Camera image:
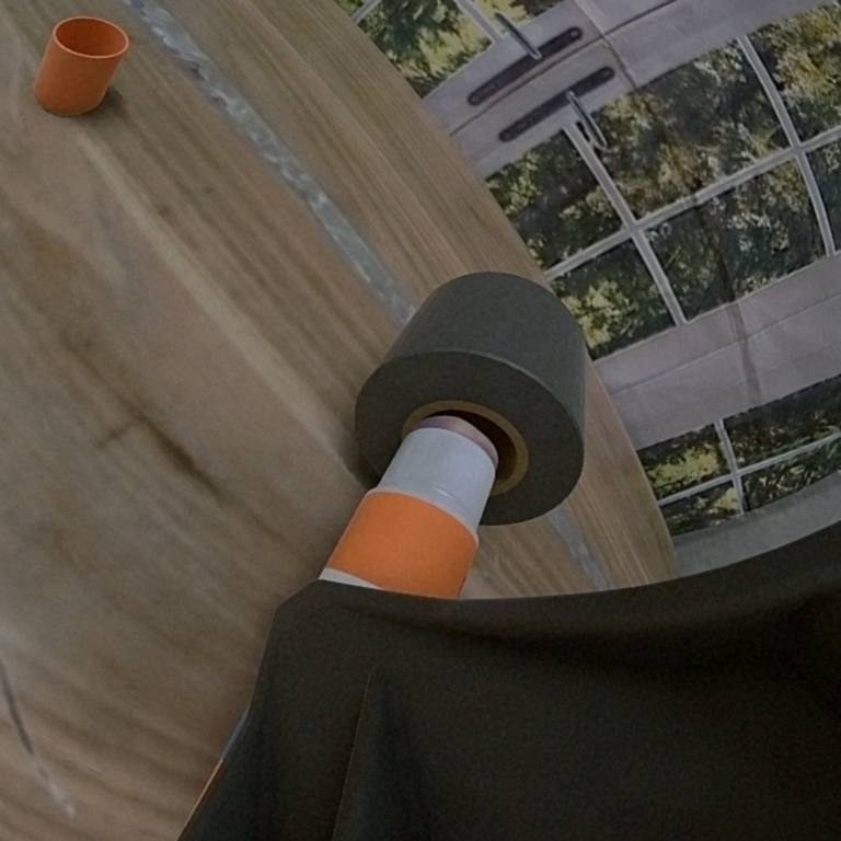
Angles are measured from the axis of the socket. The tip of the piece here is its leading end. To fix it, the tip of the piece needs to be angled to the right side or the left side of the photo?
It needs to be angled to the left side.
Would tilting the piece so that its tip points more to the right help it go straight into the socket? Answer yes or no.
no
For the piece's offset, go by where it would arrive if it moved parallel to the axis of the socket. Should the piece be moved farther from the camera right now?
Yes
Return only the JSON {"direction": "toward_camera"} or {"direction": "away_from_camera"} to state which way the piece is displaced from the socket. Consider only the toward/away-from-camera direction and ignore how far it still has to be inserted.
{"direction": "toward_camera"}
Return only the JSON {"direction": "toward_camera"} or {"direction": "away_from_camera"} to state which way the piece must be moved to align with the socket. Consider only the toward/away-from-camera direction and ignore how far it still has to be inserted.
{"direction": "away_from_camera"}
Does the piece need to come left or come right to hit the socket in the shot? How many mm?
Right, 2.6 mm
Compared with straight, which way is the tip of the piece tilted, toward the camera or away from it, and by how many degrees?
Toward the camera, 7.2°
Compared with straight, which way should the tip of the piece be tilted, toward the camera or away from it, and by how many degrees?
Away from the camera, 7.2°
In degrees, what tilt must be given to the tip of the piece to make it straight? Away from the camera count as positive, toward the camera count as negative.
+7.2°
